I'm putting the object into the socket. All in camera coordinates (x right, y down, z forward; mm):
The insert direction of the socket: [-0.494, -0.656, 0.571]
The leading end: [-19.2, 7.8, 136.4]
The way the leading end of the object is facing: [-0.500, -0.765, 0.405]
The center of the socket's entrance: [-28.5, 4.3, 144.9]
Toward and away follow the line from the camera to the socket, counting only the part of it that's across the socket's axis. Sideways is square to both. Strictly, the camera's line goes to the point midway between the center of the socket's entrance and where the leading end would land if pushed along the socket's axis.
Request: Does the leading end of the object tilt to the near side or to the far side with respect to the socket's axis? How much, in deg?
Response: 11° to the near side
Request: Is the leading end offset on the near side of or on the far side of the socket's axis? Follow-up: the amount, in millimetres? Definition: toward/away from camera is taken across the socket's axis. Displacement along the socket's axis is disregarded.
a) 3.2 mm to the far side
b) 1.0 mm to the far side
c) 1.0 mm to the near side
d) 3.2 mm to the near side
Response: d
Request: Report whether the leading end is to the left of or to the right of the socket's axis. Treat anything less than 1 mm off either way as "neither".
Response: Right
